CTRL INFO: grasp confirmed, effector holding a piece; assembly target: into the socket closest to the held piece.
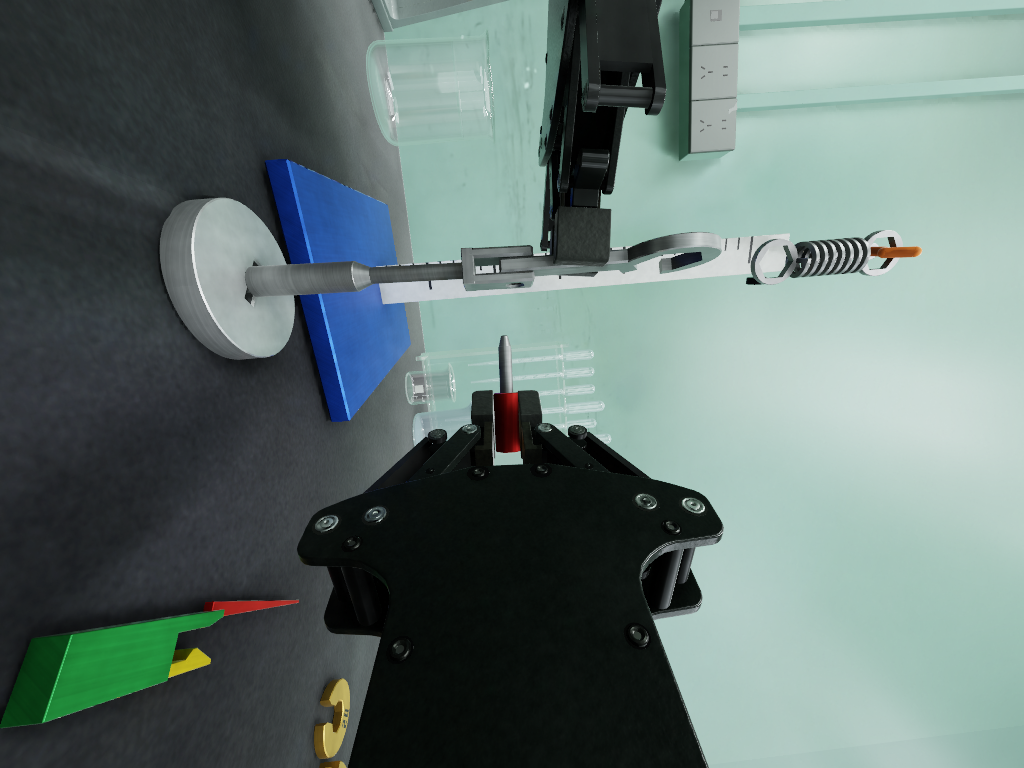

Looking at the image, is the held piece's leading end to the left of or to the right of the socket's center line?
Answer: left

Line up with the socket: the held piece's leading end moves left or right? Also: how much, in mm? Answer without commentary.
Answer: right, 5 mm

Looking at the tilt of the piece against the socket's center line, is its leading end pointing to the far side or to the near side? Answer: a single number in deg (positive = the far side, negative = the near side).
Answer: 1

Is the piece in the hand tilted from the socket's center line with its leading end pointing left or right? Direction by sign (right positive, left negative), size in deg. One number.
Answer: 1
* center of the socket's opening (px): [515, 285]
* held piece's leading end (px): [504, 335]
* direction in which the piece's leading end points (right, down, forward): [-0.04, -1.00, 0.00]
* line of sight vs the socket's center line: 76°
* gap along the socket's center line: 19 mm
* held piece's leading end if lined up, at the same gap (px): [518, 334]
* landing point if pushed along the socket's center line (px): [501, 286]
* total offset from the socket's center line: 5 mm
